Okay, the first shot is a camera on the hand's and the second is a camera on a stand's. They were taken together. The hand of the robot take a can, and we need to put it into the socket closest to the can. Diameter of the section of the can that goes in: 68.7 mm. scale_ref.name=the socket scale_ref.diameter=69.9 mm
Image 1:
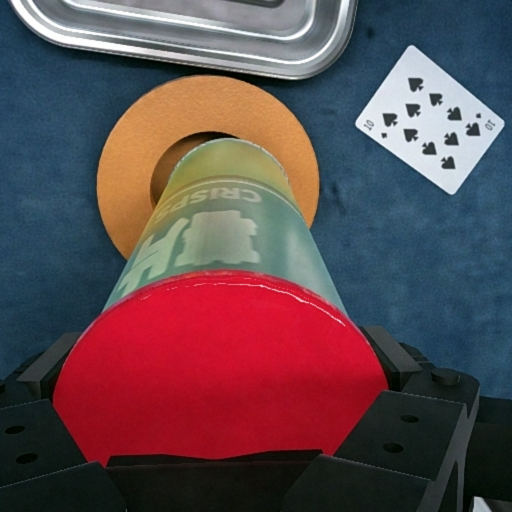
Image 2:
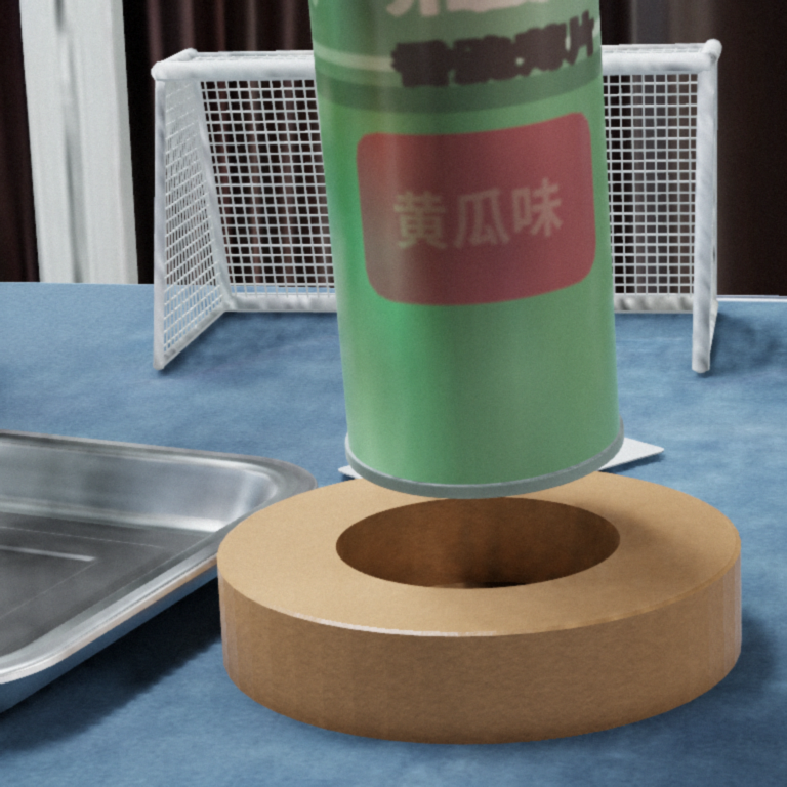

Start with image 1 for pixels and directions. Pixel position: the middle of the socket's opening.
(211, 192)

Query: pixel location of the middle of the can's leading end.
(228, 202)

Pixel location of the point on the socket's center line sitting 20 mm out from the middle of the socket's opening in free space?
(213, 201)

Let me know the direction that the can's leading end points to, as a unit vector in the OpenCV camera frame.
[-0.04, -0.33, 0.94]

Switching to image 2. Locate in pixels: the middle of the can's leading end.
(484, 443)

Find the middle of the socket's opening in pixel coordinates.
(477, 540)

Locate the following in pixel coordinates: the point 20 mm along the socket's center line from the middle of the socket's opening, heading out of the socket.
(475, 462)

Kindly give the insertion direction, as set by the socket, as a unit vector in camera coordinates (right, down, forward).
[0.04, 0.96, 0.26]

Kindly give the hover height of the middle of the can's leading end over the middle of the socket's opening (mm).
22.6

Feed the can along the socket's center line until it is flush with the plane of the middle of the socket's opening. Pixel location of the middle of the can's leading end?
(487, 530)

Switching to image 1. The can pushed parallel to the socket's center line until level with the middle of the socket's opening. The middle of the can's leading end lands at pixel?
(224, 192)

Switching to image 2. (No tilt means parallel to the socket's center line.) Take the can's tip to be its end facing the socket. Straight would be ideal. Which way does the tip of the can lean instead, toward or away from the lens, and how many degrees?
Away from the lens, 6°

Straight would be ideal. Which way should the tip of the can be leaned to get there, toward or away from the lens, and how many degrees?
Toward the lens, 6°

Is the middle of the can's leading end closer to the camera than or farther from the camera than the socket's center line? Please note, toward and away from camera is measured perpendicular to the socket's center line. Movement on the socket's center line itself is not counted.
Farther

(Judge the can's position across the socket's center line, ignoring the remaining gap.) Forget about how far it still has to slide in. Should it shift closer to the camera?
Yes

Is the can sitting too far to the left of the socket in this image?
No

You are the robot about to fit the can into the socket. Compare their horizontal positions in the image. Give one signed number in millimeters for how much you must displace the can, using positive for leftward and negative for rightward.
+2.5 mm

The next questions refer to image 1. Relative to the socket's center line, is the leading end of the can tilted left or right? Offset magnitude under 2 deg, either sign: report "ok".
Right

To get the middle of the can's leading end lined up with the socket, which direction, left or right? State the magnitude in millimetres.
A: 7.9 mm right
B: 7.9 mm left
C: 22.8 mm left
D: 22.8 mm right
B
